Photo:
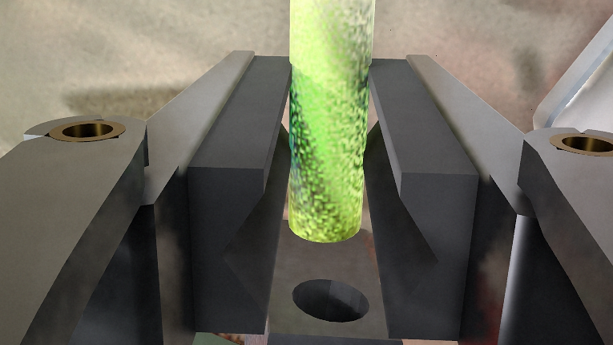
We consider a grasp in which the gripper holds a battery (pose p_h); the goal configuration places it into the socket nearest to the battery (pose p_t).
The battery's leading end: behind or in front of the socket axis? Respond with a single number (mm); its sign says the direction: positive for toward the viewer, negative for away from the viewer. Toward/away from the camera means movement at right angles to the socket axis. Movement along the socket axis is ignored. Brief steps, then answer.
Leading end at [324, 225], socket at [330, 299]
Gap along the axis ≈ 18.3 mm
Pushed straight in, it lands at [311, 302]
Its miss has a component of 6.8 px toward the viewer
Scale that way ≈ 2.47 px/mm
Offset = 6.8 / 2.47 = 2.8 mm
Answer: 2.8
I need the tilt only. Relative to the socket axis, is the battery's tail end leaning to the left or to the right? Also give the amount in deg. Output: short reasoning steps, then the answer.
Leading end at [324, 225]
30 mm back along its center line: [329, 82]
If it were straight, that would be at [348, 81]
The difference has a component of 18.4 px to the left
At about 5.4 px/mm, that's 18.4 / 5.4 = 3.4 mm
Its tail end leans asin(3.4 / 30) = 7° that way, so its leading end points to the right
Answer: left, 7°
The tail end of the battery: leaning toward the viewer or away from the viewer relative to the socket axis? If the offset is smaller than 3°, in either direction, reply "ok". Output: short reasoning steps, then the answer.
If it were straight, the battery would be seen about 65° from end-on
It's seen about 61° from end-on
Its tail end leans 65 - 61 = 4° toward the viewer, so its leading end points away from the viewer
Answer: toward
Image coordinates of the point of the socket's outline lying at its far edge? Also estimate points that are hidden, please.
[333, 280]
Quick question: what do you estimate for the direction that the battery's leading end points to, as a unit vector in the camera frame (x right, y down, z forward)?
[-0.02, 0.91, 0.42]
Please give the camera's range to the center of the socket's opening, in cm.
13.9 cm
